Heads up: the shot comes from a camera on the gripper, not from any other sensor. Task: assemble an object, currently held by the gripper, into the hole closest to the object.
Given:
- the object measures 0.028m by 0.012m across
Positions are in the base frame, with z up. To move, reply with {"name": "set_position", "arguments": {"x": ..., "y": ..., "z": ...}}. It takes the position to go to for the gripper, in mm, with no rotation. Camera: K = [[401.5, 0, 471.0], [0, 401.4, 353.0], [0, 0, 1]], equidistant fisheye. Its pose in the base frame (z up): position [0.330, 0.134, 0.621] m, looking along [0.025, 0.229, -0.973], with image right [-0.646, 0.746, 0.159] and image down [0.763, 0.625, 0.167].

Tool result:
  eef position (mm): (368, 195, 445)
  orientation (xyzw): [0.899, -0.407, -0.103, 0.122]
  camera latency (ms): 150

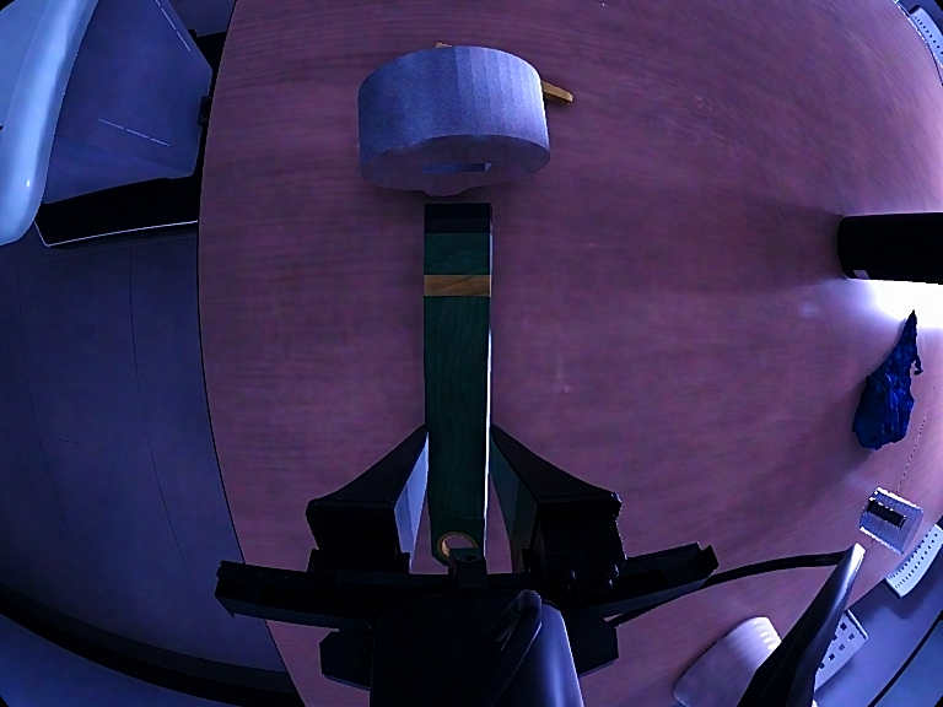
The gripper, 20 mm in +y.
{"name": "set_position", "arguments": {"x": 368, "y": 215, "z": 445}}
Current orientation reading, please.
[0.899, -0.407, -0.103, 0.122]
